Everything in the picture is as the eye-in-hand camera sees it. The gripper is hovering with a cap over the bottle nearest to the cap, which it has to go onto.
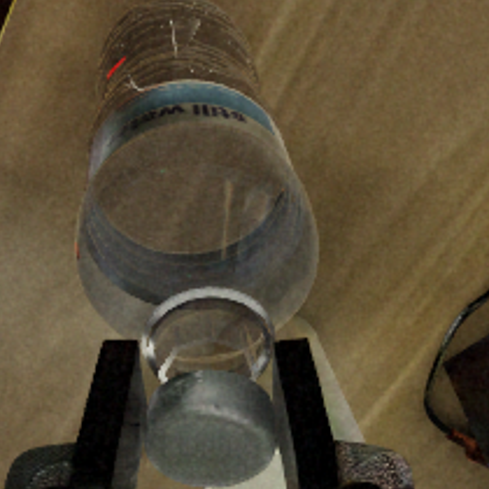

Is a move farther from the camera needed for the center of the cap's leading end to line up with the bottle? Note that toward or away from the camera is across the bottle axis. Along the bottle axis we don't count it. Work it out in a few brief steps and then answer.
Leading end at [210, 412], bottle at [209, 374]
Gap along the axis ≈ 8.0 mm
Pushed straight on, it lands at [207, 385]
Its miss has a component of 11.2 px farther from the camera
Scale that way ≈ 3.34 px/mm
Offset = 11.2 / 3.34 = 3.4 mm
Answer: no
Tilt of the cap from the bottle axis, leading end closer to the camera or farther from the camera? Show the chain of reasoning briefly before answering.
If it were straight, the cap would be seen about 47° from end-on
It's seen about 50° from end-on
Its rear end leans 50 - 47 = 3° farther from the camera, so its leading end points closer to the camera
Answer: closer
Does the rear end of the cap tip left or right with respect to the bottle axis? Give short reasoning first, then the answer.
Leading end at [210, 412]
10 mm back along its center line: [211, 451]
If it were straight, that would be at [214, 449]
The difference has a component of 3.4 px left
At about 5.15 px/mm, that's 3.4 / 5.15 = 0.7 mm
Its rear end leans asin(0.7 / 10) = 4° that way, so its leading end points right
Answer: left
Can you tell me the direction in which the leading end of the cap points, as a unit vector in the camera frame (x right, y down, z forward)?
[-0.03, -0.49, 0.87]
